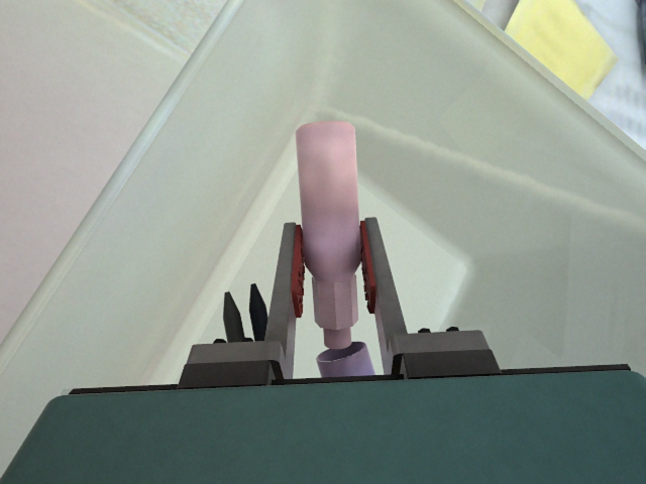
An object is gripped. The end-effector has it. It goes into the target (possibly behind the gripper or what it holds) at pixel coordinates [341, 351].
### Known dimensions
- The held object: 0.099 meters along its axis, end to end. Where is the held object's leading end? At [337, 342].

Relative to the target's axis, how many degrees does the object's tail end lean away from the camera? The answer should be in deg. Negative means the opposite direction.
-12.6
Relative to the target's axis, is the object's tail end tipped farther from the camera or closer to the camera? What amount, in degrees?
12.6° closer
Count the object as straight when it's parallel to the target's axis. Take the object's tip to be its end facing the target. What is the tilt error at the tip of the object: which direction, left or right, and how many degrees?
Left, 12.4°
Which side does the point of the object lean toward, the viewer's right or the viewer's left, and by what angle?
The viewer's left, 12.4°
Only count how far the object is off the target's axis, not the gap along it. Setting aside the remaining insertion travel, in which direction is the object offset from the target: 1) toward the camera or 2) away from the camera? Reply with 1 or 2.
1
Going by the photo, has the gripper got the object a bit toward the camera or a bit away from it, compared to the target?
A bit toward the camera, 5 mm.
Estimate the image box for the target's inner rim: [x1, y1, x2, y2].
[318, 342, 363, 361]
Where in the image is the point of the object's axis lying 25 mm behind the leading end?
[334, 292]
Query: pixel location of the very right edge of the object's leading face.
[351, 341]
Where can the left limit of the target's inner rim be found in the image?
[318, 358]
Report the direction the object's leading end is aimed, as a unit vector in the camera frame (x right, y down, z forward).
[0.06, 0.98, 0.17]
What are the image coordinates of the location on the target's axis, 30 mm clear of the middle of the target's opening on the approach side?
[323, 292]
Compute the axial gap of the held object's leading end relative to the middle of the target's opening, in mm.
6
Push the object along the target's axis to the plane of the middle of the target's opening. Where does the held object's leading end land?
[341, 354]
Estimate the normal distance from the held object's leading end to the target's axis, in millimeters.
5
